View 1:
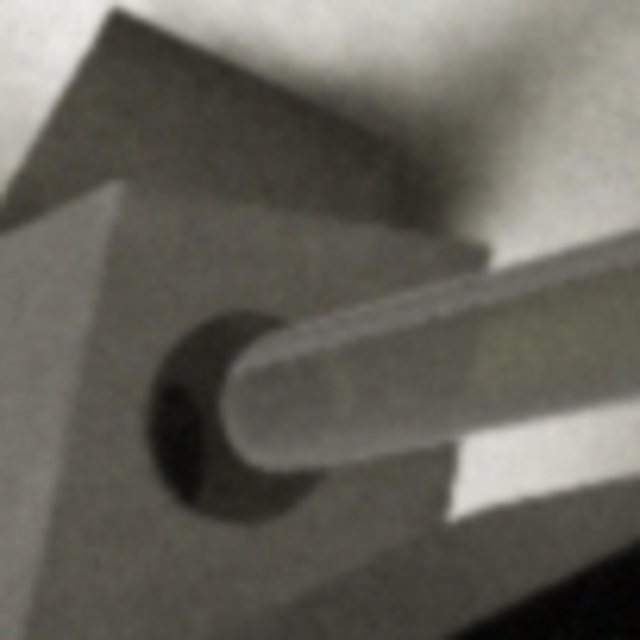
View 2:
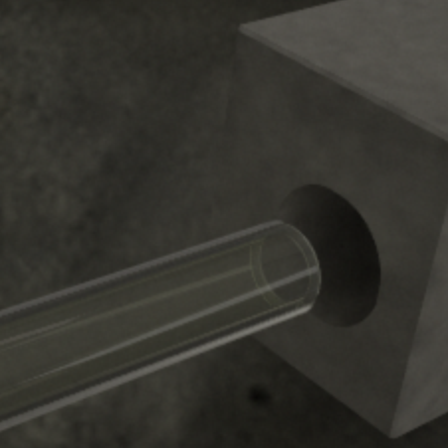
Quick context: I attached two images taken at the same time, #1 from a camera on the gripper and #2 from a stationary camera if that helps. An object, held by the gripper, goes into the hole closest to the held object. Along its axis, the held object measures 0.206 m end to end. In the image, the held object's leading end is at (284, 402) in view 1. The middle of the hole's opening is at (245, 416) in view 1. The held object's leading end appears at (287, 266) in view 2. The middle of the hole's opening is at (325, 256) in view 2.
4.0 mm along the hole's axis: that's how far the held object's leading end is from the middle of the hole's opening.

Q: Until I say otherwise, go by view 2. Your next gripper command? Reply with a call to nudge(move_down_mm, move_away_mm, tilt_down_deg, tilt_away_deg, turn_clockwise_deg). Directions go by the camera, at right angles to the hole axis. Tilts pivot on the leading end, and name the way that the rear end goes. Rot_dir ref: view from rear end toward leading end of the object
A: nudge(0.4, -1.7, 1, 1, 0)
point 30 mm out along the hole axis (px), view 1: (390, 372)
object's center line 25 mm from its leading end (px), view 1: (406, 371)
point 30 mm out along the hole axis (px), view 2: (103, 342)
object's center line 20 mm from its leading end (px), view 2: (141, 319)
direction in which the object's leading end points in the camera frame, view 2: [0.80, -0.26, 0.54]
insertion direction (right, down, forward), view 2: [0.80, -0.28, 0.53]
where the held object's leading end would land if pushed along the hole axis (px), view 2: (314, 256)
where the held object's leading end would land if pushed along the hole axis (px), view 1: (266, 407)
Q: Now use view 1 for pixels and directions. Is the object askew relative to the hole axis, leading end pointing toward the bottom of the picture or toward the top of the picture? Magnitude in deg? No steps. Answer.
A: up, 1°
